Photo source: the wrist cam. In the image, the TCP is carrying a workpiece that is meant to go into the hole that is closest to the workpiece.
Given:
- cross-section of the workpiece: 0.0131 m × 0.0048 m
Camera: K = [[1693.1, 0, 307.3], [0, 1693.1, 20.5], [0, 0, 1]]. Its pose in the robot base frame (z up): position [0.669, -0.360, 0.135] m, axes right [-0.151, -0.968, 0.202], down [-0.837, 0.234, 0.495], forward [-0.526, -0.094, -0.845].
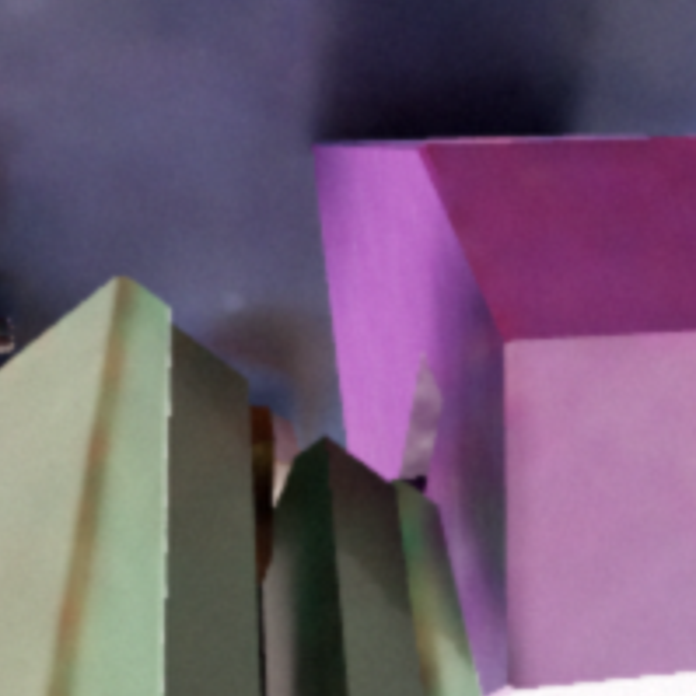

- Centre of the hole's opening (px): (419, 442)
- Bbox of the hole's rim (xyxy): [398, 347, 442, 535]
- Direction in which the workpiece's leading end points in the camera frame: [0.99, -0.03, 0.13]
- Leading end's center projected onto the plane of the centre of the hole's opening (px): (455, 482)
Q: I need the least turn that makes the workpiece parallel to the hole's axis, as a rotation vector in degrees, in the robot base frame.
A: [4, -1, -4]
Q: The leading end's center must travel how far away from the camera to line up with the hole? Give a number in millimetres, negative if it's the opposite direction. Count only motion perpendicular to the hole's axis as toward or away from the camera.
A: +8.4
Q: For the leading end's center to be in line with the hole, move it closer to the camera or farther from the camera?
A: Farther
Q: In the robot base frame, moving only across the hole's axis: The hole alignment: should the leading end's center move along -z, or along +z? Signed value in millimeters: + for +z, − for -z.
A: -8.1
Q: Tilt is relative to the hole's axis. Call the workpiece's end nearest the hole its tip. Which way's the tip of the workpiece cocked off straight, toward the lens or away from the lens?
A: Toward
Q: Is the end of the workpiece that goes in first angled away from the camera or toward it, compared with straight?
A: toward
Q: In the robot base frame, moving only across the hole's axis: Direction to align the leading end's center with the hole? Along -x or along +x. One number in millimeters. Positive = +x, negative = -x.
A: -3.6
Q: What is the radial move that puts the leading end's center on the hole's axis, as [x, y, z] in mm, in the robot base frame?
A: [-3.6, 1.0, -8.1]
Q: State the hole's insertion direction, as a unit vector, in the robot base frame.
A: [-0.26, -0.97, 0.00]
